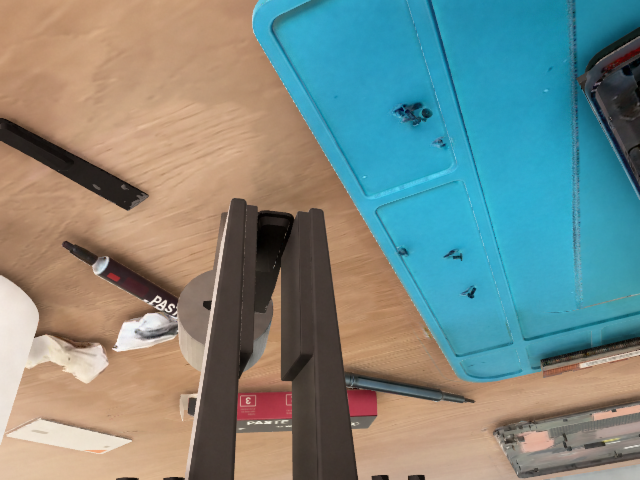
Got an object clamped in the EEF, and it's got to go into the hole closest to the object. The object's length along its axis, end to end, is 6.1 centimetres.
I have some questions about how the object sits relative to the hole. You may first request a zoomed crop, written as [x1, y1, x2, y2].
[140, 180, 360, 400]
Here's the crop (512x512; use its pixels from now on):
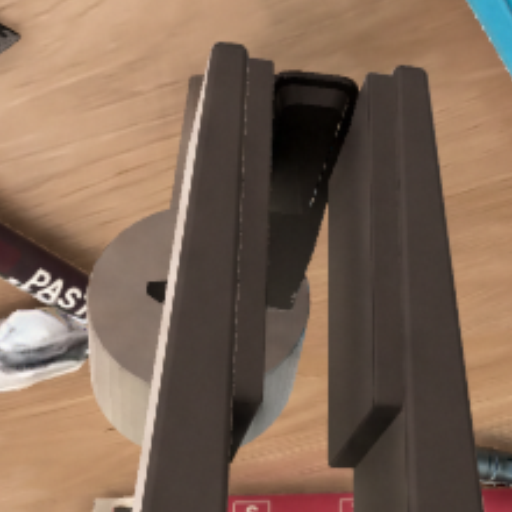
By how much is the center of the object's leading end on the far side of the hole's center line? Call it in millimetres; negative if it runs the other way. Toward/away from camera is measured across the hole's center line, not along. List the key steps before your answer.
Leading end at (242, 310), hole at (200, 293)
Gap along the axis ≈ 13.3 mm
Pushed straight in, it lands at (236, 351)
Its miss has a component of 54.8 px to the near side
Scale that way ≈ 5.25 px/mm
Offset = 54.8 / 5.25 = 10.4 mm
Final answer: -10.4
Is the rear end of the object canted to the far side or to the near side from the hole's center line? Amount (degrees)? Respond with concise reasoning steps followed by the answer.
If it were straight, the object would be seen about 31° from end-on
It's seen about 27° from end-on
Its rear end leans 31 - 27 = 4° to the near side, so its leading end points to the far side
Final answer: near side, 4°
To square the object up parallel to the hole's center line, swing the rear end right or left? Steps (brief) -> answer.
Leading end at (242, 310)
50 mm back along its center line: (303, 133)
If it were straight, that would be at (270, 105)
The difference has a component of 34.9 px right
At about 8.15 px/mm, that's 34.9 / 8.15 = 4.3 mm
Its rear end leans asin(4.3 / 50) = 5° that way, so its leading end points left
Final answer: left
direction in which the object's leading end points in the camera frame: [-0.27, 0.55, 0.79]
